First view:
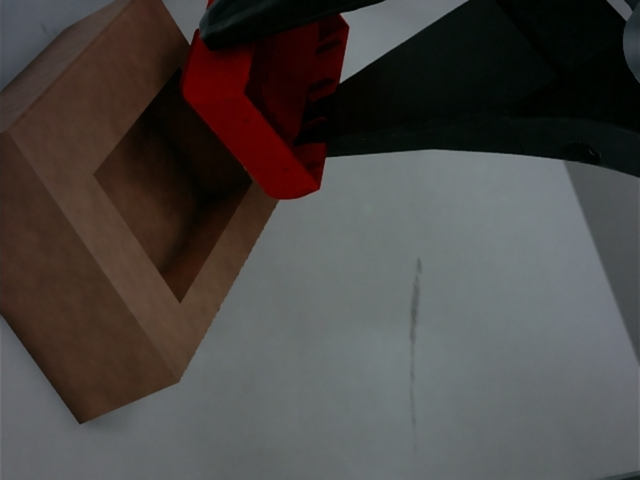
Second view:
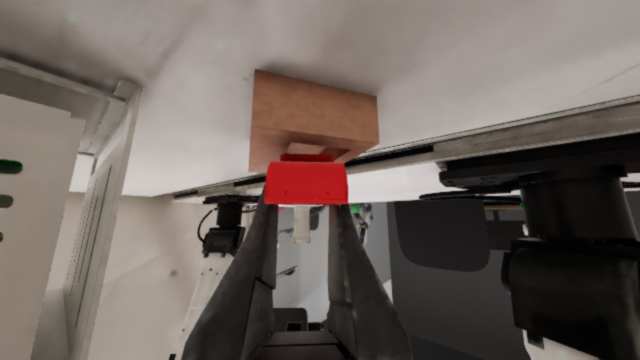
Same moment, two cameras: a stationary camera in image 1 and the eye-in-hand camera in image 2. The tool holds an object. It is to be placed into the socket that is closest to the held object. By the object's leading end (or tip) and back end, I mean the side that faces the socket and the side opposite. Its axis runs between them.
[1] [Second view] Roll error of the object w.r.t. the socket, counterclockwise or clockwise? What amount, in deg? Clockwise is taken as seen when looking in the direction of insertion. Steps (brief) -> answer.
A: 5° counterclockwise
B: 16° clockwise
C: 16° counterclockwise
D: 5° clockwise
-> Across its leading end, its midline runs from [282, 159] to [331, 160]
Matched to the socket, that would run from [282, 158] to [329, 161]
So it's rolled about 16° counterclockwise
Answer: C
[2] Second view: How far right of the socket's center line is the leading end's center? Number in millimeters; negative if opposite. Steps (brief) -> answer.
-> Leading end at [307, 160], socket at [306, 161]
Gap along the axis ≈ 7.1 mm
Pushed straight in, it lands at [307, 147]
Its miss has a component of 0.2 px right
Scale that way ≈ 1.63 px/mm
Offset = 0.2 / 1.63 = 0.1 mm
Answer: 0.1
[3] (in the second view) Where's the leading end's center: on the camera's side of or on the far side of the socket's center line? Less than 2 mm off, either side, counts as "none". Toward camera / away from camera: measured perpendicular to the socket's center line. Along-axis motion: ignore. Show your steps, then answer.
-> The second view: leading end at [307, 160], socket at [306, 161]
The first view: leading end at [218, 95], socket at [179, 178]
Let g be the gap along the axis, d the offset away from the second view's camera, and s the offset to the right in the second view
s ≈ 0.1 mm
In the second view it looks -0.6 mm out along the axis: 0.96 g + 0.27 d = -0.6
In the first view it looks 17.3 mm out along the axis: 0.89 g - 0.4 d + 0.23 s = 17.3
Solving: g = 7.1 mm, d = -27.4 mm
Answer: camera's side
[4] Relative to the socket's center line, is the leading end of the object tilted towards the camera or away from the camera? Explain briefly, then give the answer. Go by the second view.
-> If it were straight, the object would be seen about 74° from end-on
It's seen about 77° from end-on
Its back end leans 77 - 74 = 3° away from the camera, so its leading end points towards the camera
Answer: towards
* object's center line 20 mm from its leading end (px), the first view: [286, 63]
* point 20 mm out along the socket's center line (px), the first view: [250, 143]
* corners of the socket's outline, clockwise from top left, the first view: [179, 66], [252, 181], [180, 304], [92, 174]
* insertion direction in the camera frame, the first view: [-0.83, 0.38, 0.41]
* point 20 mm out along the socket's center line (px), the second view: [306, 190]
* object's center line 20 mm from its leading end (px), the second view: [306, 196]
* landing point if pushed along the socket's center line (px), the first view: [195, 107]
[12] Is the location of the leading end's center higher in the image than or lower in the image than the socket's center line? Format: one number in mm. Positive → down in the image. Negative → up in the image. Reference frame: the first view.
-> -13.4
